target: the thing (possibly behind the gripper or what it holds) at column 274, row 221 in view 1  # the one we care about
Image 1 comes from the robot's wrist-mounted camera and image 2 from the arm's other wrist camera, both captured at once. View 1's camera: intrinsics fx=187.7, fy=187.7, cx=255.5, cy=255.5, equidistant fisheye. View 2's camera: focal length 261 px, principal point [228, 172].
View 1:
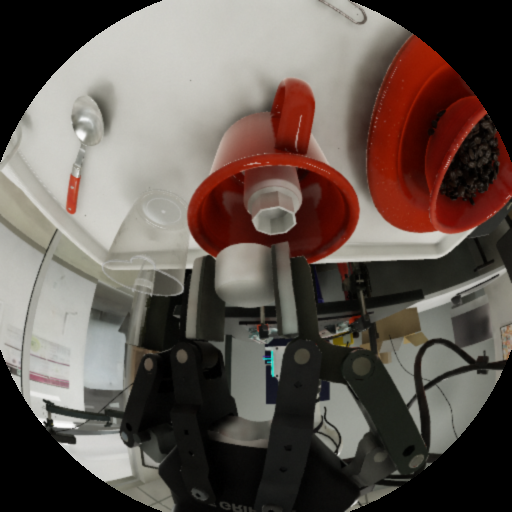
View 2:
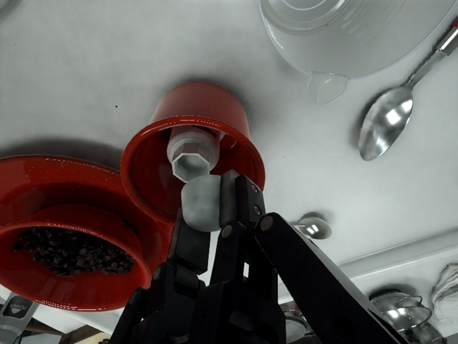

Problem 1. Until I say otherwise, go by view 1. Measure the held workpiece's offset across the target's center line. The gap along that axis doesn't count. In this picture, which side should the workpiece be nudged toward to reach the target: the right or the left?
It should be nudged toward the right.

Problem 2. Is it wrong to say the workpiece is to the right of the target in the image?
Yes

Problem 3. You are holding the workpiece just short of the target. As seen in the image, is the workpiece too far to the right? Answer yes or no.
No

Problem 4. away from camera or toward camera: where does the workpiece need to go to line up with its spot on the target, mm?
away from camera, 3.7 mm

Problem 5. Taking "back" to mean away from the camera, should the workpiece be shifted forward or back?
back

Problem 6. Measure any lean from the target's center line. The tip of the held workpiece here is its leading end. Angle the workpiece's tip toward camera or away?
toward

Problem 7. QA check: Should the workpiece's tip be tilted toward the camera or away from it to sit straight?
The tip should be tilted 8° toward the camera.
